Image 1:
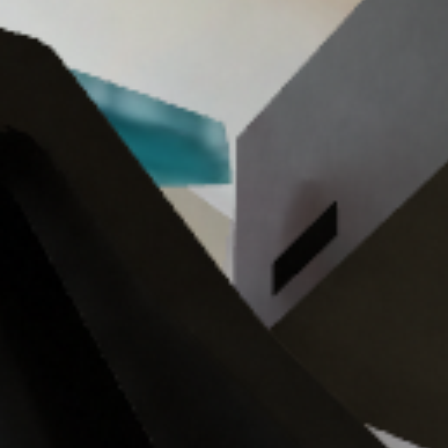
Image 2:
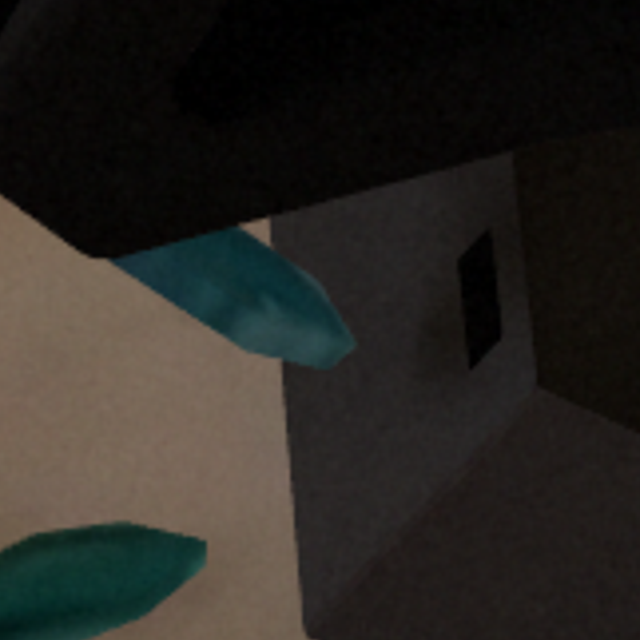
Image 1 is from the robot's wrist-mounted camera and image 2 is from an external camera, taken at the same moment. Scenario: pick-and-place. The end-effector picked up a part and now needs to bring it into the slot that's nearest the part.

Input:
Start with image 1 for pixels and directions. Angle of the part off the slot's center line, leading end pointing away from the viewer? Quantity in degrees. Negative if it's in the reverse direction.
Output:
7
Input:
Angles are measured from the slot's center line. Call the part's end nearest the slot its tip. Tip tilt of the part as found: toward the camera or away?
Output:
As found, the tip is tilted 7° away from the camera.
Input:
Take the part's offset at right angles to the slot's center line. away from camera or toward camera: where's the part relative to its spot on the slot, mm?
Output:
away from camera, 7 mm
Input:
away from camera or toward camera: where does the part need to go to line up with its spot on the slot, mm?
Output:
toward camera, 7 mm
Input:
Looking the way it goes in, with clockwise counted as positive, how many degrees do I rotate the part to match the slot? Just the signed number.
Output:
+5
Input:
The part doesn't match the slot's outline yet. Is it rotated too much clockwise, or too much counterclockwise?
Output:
It's rotated too much counterclockwise.
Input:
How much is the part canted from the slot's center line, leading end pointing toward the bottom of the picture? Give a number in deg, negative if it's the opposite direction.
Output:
-6
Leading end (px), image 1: [233, 167]
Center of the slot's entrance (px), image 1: [304, 249]
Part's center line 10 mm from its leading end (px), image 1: [139, 138]
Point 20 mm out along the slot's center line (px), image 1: [105, 163]
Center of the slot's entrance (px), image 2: [480, 298]
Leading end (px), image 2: [341, 350]
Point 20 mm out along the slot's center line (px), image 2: [237, 185]
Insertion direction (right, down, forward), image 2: [0.83, 0.39, 0.40]
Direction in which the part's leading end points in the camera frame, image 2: [0.73, 0.49, 0.47]
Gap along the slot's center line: 6 mm
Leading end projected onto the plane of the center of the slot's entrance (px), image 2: [417, 384]
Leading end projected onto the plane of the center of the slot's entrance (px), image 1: [292, 193]
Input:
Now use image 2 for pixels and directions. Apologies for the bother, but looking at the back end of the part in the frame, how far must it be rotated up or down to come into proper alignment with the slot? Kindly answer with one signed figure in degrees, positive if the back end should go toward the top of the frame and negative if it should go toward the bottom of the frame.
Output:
-7°
